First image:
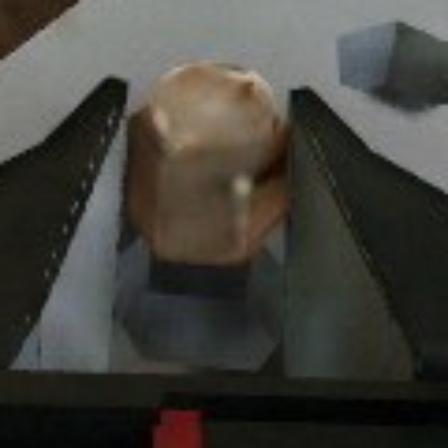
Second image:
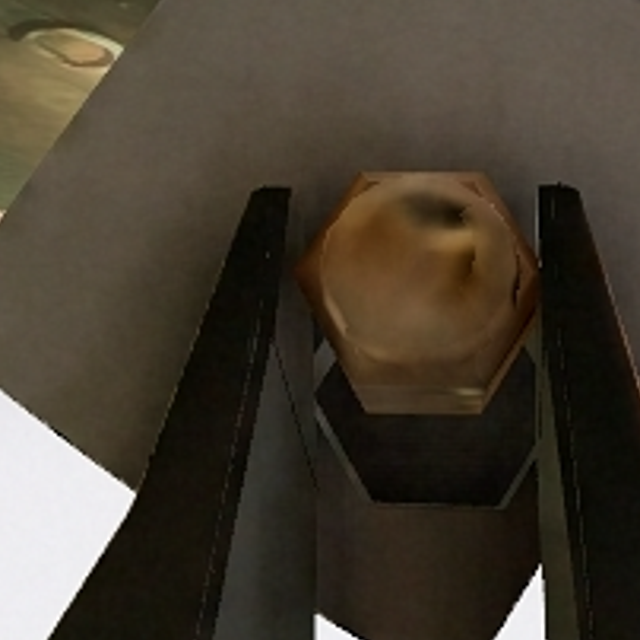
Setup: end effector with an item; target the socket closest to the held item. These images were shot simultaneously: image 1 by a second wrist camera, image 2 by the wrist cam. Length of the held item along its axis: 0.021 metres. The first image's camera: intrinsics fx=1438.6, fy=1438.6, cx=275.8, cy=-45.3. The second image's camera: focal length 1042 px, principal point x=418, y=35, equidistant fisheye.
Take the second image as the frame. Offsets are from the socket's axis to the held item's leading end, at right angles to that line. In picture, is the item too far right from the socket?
No

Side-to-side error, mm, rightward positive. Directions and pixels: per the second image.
-0.7 mm

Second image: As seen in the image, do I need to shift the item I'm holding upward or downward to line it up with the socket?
downward

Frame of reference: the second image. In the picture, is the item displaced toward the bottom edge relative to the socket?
No

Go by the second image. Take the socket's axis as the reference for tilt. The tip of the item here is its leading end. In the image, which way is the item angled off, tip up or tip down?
Tip down

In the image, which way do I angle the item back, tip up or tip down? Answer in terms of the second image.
Tip up
